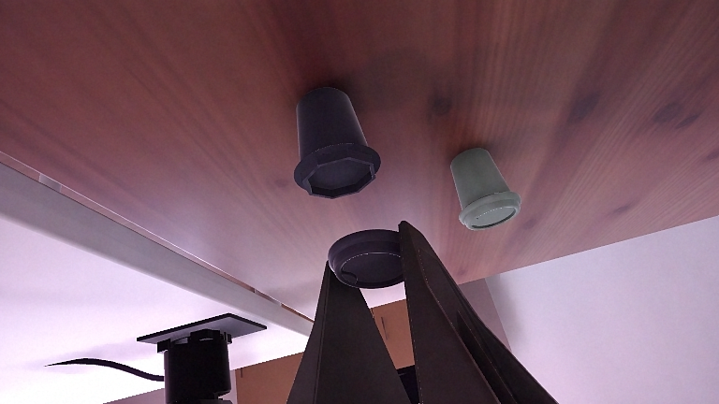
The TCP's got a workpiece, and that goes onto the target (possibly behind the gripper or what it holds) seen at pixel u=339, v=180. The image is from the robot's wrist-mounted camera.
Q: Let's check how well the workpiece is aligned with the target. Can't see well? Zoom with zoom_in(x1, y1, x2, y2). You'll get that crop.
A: zoom_in(230, 120, 420, 310)
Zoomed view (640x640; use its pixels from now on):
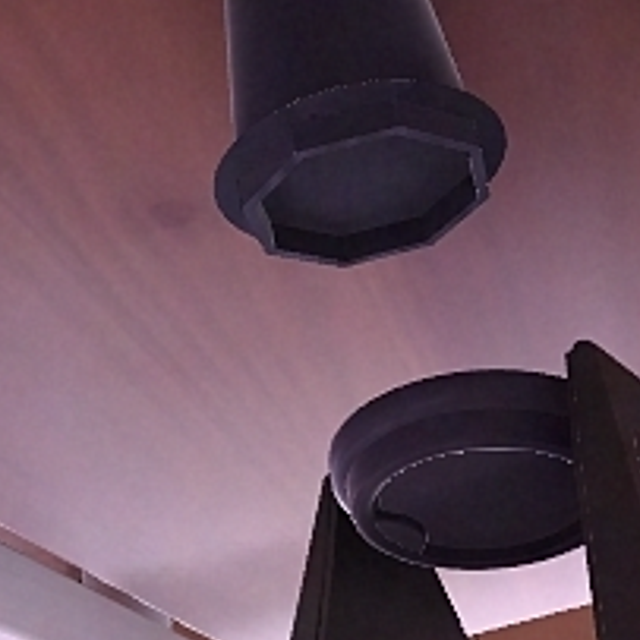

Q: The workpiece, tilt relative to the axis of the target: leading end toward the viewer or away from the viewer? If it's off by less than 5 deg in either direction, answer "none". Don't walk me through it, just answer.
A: away

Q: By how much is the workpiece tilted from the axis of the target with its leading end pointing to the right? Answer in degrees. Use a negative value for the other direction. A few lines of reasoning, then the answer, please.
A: Leading end at (482, 455)
10 mm back along its center line: (488, 533)
If it were straight, that would be at (503, 537)
The difference has a component of 13.5 px to the left
At about 8.86 px/mm, that's 13.5 / 8.86 = 1.5 mm
Its rear end leans asin(1.5 / 10) = 9° that way, so its leading end points to the right
Answer: 9

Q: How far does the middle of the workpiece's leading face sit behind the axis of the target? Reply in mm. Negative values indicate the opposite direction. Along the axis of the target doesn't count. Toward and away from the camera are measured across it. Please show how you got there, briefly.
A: Leading end at (482, 455), target at (368, 203)
Gap along the axis ≈ 29.5 mm
Pushed straight on, it lands at (429, 240)
Its miss has a component of 50.0 px away from the viewer
Scale that way ≈ 4.03 px/mm
Offset = 50.0 / 4.03 = 12.4 mm
Answer: 12.4
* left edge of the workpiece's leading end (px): (330, 471)
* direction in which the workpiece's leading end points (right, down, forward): [-0.04, -0.78, 0.62]
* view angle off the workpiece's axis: 59 deg
